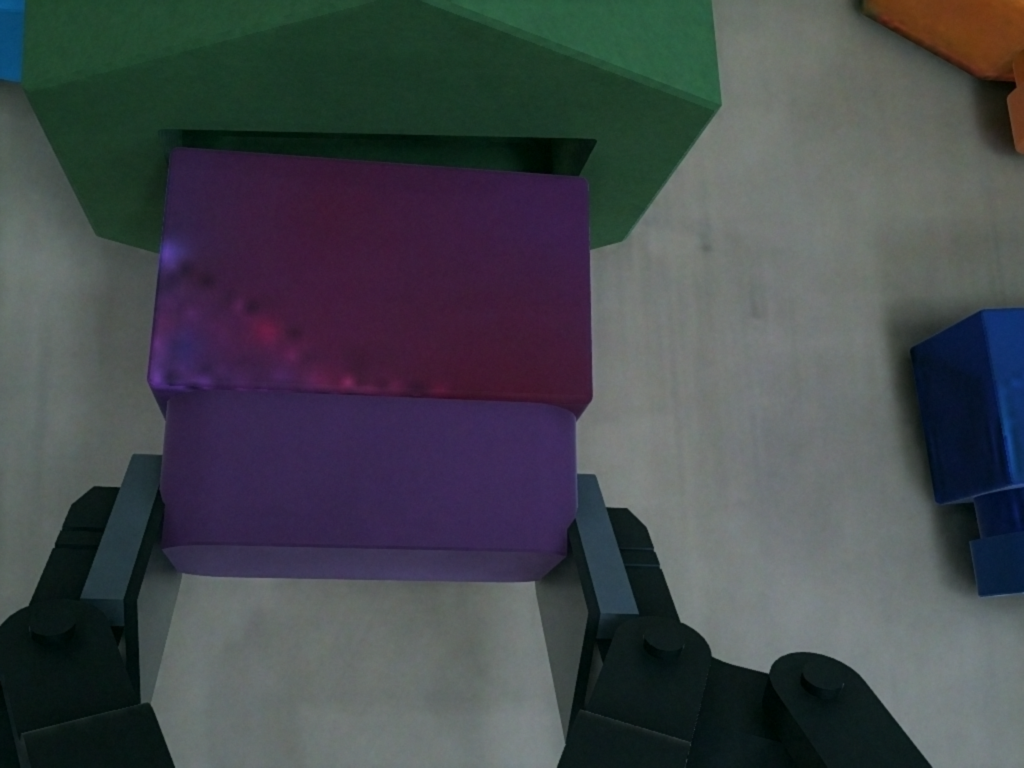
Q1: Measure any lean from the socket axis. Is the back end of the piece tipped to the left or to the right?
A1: left
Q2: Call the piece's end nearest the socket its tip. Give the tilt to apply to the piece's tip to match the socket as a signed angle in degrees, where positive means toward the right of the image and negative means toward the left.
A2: -3.1°
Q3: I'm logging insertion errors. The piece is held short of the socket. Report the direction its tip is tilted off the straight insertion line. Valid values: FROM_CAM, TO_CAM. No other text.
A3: FROM_CAM
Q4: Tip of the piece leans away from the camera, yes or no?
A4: Yes
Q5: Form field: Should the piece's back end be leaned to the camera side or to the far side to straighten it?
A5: The back end should be leaned 4.5° to the far side.
